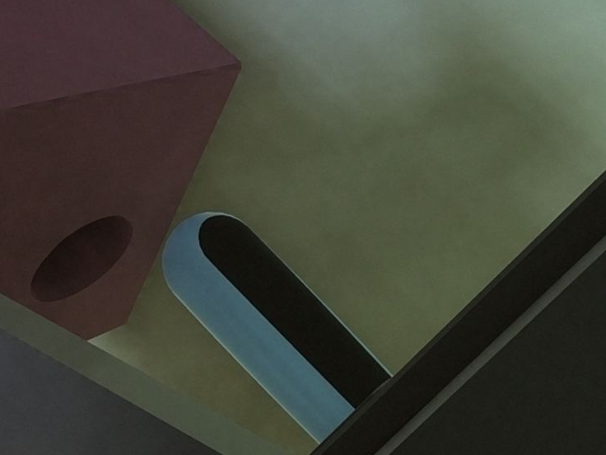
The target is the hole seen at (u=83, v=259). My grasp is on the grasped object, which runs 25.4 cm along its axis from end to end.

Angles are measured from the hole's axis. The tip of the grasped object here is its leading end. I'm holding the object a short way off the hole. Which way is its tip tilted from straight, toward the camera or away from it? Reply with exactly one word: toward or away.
toward
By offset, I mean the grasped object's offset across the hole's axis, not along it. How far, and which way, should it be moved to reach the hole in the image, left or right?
13.3 mm left
